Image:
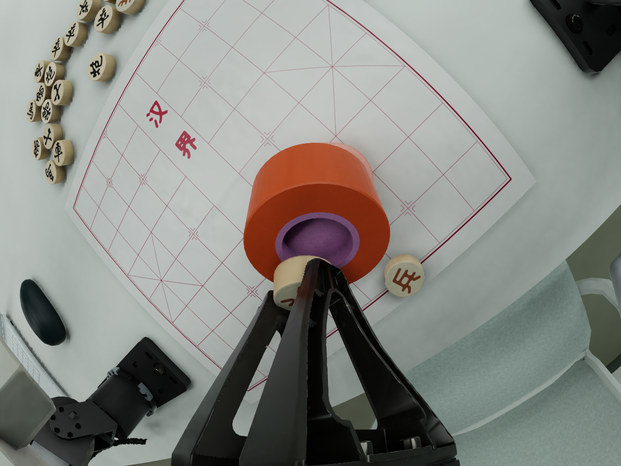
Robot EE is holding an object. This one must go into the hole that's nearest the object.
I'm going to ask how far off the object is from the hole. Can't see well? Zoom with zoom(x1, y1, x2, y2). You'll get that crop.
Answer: zoom(220, 150, 410, 340)
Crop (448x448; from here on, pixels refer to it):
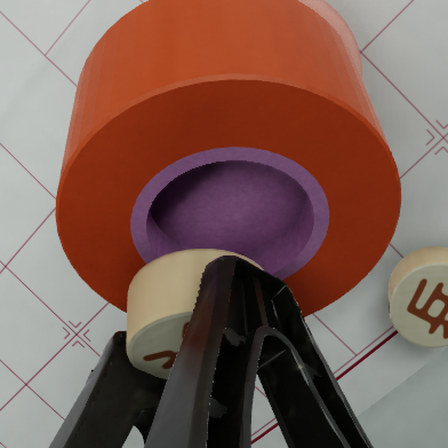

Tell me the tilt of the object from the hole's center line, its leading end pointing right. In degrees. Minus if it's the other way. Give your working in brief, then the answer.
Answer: Leading end at [200, 291]
10 mm back along its center line: [202, 340]
If it were straight, that would be at [202, 337]
The difference has a component of 0.3 px left
At about 6.15 px/mm, that's 0.3 / 6.15 = 0.0 mm
Its back end leans asin(0.0 / 10) = 0° that way
=> 0

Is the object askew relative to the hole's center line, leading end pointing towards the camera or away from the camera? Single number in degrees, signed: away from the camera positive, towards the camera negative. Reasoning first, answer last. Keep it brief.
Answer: Leading end at [200, 291]
10 mm back along its center line: [202, 340]
If it were straight, that would be at [202, 337]
The difference has a component of 3.9 px away from the camera
At about 3.76 px/mm, that's 3.9 / 3.76 = 1.0 mm
Its back end leans asin(1.0 / 10) = 6° that way, so its leading end points towards the camera
=> -6

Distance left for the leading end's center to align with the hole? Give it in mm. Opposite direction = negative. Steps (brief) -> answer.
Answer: Leading end at [200, 291], hole at [230, 227]
Gap along the axis ≈ 3.2 mm
Pushed straight in, it lands at [199, 277]
Its miss has a component of 34.6 px left
Scale that way ≈ 5.92 px/mm
Offset = 34.6 / 5.92 = 5.8 mm
=> -5.8

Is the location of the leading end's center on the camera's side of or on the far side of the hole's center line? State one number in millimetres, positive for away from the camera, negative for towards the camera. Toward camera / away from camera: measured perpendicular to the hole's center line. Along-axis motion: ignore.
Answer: 11.5

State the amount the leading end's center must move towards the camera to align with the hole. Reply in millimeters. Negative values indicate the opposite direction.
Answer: 11.5
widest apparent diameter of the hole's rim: 168 px
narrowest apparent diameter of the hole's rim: 122 px
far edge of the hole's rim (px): [233, 283]
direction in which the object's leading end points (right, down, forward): [-0.05, -0.73, 0.68]
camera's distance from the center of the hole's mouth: 11.7 cm
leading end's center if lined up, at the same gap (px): [232, 241]
